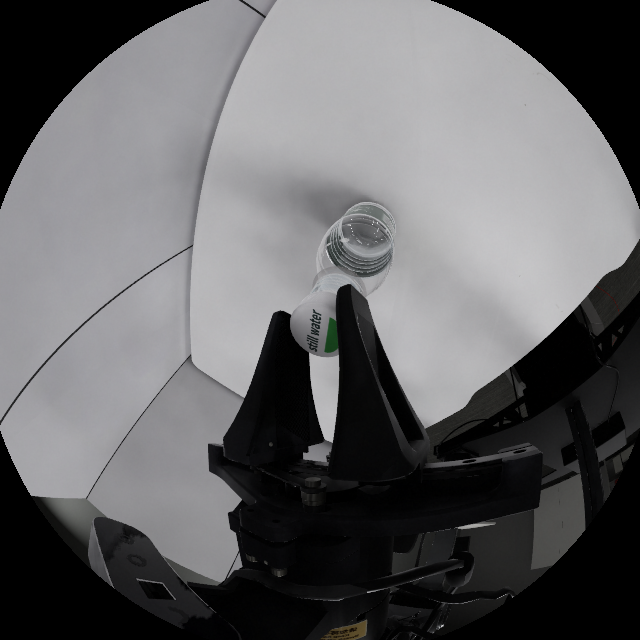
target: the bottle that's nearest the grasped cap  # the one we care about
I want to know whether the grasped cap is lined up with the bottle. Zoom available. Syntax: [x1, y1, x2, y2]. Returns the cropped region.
[260, 260, 360, 360]
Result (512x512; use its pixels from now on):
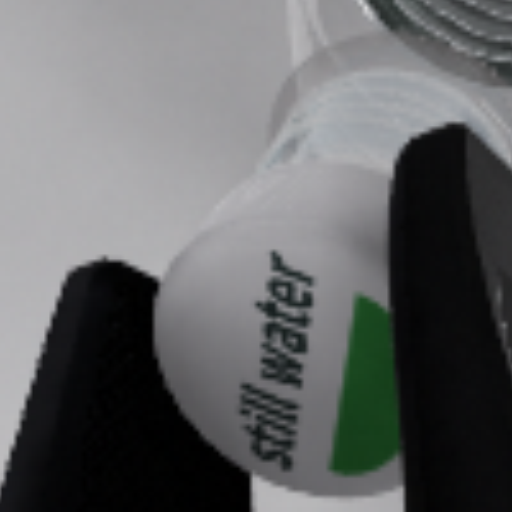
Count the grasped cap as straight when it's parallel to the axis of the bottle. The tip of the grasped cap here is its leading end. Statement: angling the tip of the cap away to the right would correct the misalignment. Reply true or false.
false
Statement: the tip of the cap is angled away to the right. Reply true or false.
true
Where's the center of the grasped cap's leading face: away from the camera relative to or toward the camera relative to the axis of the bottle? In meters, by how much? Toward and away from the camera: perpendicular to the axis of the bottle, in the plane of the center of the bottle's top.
away, 0.0023 m
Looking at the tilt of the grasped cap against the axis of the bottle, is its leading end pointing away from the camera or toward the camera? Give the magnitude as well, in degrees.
away, 4°
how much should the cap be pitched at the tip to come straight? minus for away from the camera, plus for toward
+4°
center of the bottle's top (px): (362, 250)
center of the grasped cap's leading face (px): (343, 305)
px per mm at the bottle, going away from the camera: 7.8
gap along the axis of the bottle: 0.0063 m
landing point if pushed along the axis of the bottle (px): (360, 269)
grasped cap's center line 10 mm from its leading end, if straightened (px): (313, 368)
